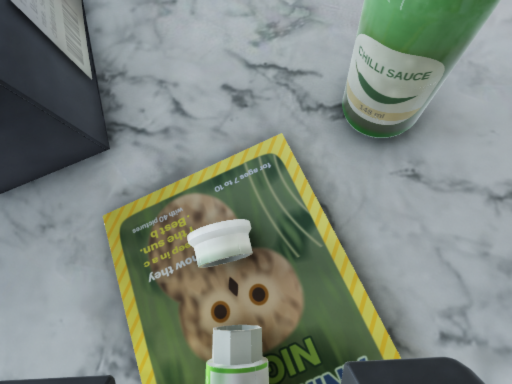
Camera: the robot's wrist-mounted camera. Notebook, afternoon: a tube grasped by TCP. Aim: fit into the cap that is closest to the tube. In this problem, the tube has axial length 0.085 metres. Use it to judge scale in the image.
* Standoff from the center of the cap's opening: 32 mm
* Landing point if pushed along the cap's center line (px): (222, 261)
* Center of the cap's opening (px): (226, 260)
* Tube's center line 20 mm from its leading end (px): (237, 375)
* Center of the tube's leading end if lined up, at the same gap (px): (240, 326)
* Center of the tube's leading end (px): (237, 327)
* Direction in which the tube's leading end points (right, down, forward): [-0.03, -0.94, 0.33]
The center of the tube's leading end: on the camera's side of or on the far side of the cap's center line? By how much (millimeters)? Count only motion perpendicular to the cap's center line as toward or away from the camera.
Unclear from this view: somewhere between 11 mm to the camera's side and 10 mm to the far side. A closer look or another angle would help.
